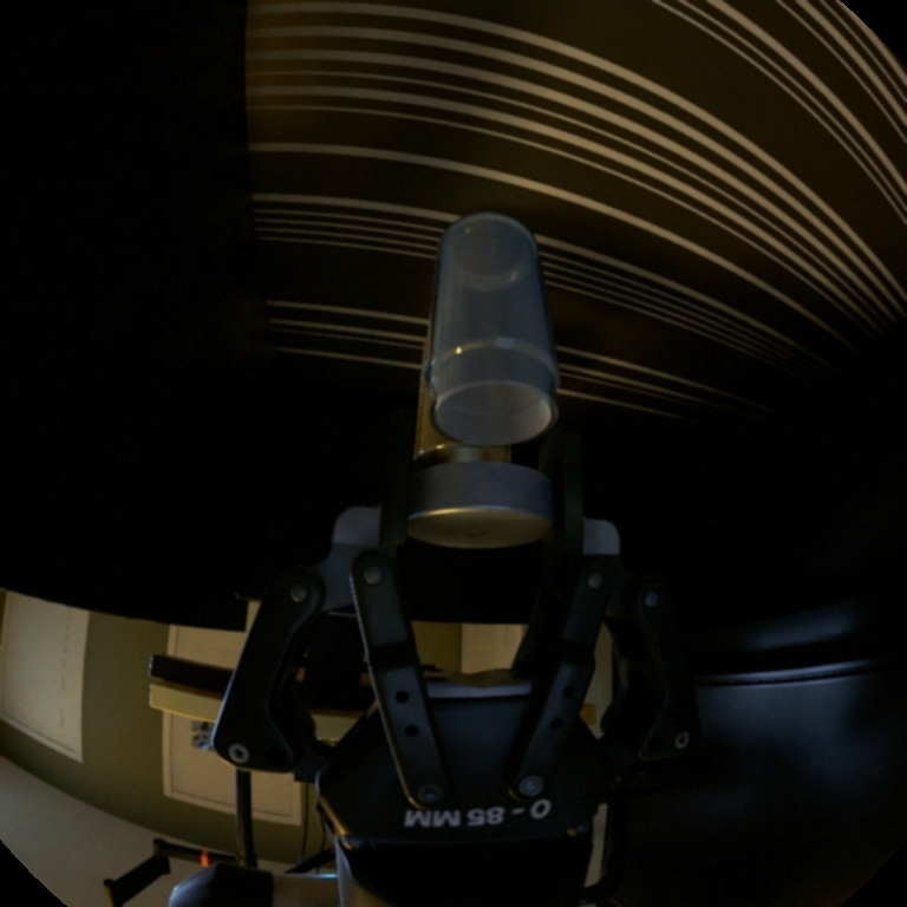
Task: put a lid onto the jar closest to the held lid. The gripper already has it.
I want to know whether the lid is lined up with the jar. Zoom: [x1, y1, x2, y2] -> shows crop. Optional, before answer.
[390, 250, 730, 590]
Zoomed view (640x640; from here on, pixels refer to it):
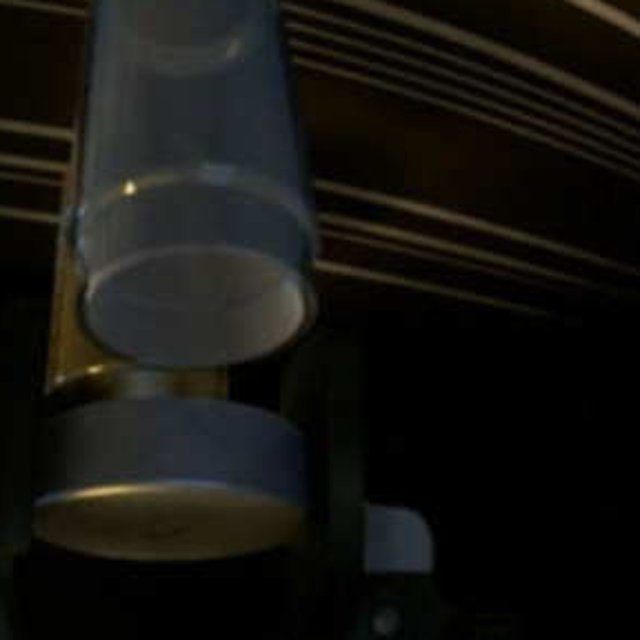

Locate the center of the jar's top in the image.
x=193, y=258

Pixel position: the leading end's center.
x=166, y=452

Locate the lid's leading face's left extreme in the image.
x=29, y=452

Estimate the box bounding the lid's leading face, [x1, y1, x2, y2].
[26, 395, 306, 492]

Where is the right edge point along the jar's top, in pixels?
x=317, y=259

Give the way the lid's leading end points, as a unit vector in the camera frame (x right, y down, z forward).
[0.03, -0.91, 0.42]

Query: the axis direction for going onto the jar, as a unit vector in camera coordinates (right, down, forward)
[0.03, -0.90, 0.44]

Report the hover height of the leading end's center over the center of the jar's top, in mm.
30.9 mm

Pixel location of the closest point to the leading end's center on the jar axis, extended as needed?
x=196, y=429

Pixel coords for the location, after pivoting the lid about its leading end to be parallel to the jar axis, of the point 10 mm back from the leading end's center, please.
x=166, y=512

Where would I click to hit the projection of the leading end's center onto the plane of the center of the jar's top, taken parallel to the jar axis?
x=167, y=288

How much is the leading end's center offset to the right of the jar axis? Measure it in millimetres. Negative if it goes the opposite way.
-4.6

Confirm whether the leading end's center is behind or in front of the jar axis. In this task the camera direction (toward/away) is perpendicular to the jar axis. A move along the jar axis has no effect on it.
Behind

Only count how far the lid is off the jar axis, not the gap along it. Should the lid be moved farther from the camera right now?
No

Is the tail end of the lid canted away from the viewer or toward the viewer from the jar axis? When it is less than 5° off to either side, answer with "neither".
neither
